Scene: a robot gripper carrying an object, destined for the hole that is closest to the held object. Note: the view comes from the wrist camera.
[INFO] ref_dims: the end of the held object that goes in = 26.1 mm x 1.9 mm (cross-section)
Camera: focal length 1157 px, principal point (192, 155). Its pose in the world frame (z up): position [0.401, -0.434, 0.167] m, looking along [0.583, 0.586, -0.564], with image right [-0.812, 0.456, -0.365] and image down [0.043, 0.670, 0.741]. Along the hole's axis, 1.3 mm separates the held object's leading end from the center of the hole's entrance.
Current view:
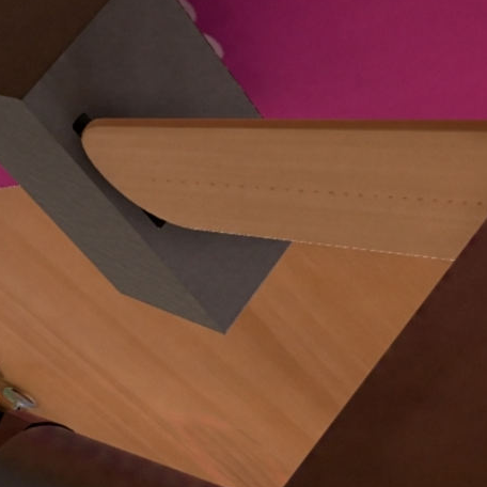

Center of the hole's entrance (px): (122, 172)
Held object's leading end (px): (104, 171)
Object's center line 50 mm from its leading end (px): (313, 188)
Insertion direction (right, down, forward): [-0.62, -0.14, 0.77]
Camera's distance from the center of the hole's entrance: 20.2 cm
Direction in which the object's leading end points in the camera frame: [-0.63, -0.03, 0.77]
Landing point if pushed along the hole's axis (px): (100, 170)
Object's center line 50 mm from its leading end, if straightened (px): (309, 225)
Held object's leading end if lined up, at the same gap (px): (127, 173)
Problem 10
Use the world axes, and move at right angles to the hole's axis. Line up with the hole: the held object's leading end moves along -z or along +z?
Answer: -z
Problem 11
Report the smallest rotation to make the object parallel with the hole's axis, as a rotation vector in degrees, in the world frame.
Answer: [-1, 5, -3]
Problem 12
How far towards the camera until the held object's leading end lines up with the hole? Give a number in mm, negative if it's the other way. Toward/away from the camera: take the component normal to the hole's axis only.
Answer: -5
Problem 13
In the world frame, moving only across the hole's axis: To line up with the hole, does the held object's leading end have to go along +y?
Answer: Yes
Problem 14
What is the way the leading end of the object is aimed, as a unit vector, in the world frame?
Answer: [0.96, 0.14, -0.23]
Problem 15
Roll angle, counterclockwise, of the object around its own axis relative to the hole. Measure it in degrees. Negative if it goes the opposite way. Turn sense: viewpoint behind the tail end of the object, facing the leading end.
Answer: 0
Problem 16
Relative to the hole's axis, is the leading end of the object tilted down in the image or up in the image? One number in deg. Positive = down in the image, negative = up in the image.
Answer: 6
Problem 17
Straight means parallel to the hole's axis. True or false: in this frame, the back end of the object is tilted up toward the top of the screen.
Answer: True
